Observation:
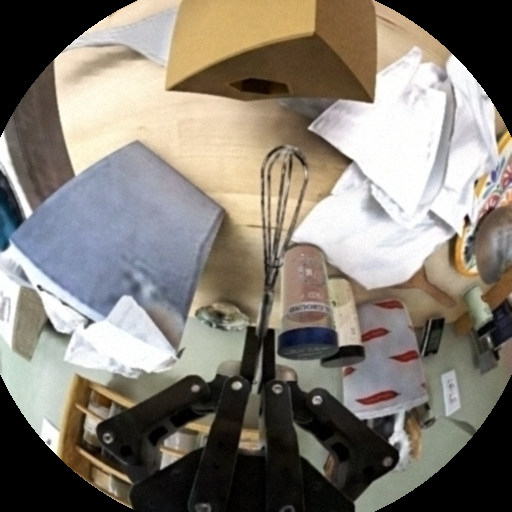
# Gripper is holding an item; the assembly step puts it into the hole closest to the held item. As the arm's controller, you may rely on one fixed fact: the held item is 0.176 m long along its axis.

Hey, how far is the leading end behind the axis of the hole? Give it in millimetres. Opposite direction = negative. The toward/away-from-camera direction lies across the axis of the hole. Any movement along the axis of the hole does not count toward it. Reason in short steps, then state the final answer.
Leading end at (289,145), hole at (260,87)
Gap along the axis ≈ 21.2 mm
Pushed straight in, it lands at (296,91)
Its miss has a component of 0.2 px toward the viewer
Scale that way ≈ 0.72 px/mm
Offset = 0.2 / 0.72 = 0.3 mm
=> -0.3

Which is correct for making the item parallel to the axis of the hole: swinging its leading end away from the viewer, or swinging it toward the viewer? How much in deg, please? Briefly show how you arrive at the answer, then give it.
If it were straight, the item would be seen about 90° from end-on
It's seen about 86° from end-on
Its back end leans 90 - 86 = 4° toward the viewer, so its leading end points away from the viewer
=> 4° toward

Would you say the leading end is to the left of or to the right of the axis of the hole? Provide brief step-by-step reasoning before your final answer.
Leading end at (289,145), hole at (260,87)
Gap along the axis ≈ 21.2 mm
Pushed straight in, it lands at (296,91)
Its miss has a component of 35.9 px to the right
Scale that way ≈ 2.9 px/mm
Offset = 35.9 / 2.9 = 12.4 mm
=> right
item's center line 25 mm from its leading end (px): (280,210)
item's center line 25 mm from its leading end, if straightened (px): (280,208)
